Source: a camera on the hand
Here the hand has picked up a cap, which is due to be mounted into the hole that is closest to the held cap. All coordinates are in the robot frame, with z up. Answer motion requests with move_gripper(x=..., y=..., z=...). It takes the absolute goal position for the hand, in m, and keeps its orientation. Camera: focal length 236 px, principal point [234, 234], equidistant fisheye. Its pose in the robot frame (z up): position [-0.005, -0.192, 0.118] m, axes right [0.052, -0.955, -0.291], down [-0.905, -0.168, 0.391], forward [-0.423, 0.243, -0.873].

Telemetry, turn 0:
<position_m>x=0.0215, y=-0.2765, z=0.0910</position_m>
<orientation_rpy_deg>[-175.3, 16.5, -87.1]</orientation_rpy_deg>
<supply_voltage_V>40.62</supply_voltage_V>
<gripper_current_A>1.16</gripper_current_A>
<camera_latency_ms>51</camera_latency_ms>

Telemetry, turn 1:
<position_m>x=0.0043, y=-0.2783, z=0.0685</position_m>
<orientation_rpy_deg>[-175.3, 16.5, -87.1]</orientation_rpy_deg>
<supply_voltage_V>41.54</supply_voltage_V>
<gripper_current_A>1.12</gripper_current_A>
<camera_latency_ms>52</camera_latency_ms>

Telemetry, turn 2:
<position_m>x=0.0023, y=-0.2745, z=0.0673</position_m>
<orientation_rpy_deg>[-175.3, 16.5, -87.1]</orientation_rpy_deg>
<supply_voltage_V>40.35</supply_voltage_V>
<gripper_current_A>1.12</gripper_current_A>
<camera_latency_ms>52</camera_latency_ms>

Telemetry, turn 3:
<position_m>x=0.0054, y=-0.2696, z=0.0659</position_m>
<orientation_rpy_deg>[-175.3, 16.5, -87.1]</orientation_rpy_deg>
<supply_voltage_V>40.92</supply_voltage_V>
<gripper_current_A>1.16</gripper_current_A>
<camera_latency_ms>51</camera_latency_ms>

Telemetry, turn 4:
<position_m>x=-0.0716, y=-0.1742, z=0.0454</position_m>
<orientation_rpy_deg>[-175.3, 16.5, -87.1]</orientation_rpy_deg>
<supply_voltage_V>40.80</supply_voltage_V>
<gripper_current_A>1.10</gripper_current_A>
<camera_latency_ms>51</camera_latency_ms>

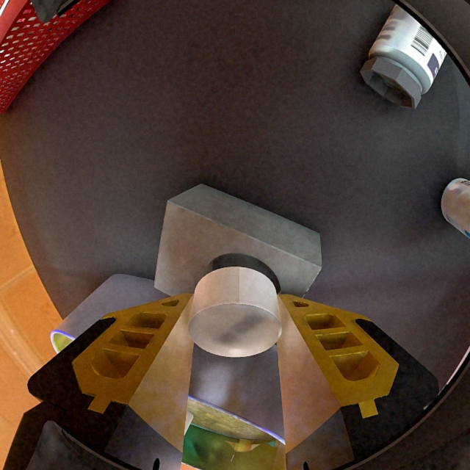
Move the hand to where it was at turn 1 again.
move_gripper(x=0.0043, y=-0.2783, z=0.0685)
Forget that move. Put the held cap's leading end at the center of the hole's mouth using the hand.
move_gripper(x=-0.0721, y=-0.1744, z=0.0382)
